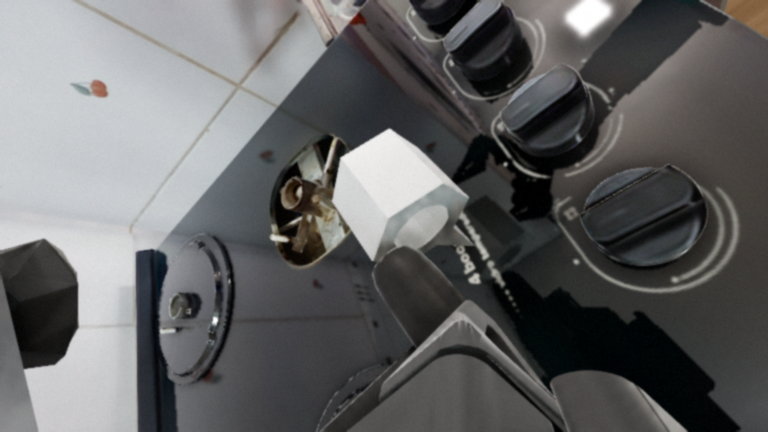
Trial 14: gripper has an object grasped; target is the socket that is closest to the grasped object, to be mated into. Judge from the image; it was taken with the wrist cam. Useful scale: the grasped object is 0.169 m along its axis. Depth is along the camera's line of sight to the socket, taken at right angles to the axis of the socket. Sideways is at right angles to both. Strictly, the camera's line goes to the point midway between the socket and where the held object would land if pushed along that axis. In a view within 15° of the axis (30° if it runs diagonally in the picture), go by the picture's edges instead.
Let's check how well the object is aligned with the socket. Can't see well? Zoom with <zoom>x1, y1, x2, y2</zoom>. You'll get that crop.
<zoom>280, 130, 510, 360</zoom>
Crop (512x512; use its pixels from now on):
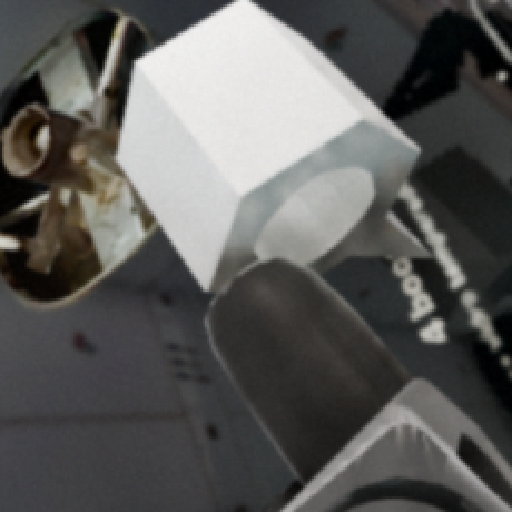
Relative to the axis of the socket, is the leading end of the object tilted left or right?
left
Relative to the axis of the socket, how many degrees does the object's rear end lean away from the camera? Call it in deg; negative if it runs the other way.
11
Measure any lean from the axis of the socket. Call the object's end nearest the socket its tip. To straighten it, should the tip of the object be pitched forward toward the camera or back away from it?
The tip should be pitched back away from the camera.
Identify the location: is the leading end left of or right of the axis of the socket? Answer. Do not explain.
left
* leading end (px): [241, 281]
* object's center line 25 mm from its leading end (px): [323, 387]
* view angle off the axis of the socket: 62°
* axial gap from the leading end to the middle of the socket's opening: 3.9 mm
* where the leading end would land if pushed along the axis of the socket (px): [231, 267]
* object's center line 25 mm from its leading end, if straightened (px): [315, 385]
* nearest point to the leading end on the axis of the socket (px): [327, 233]
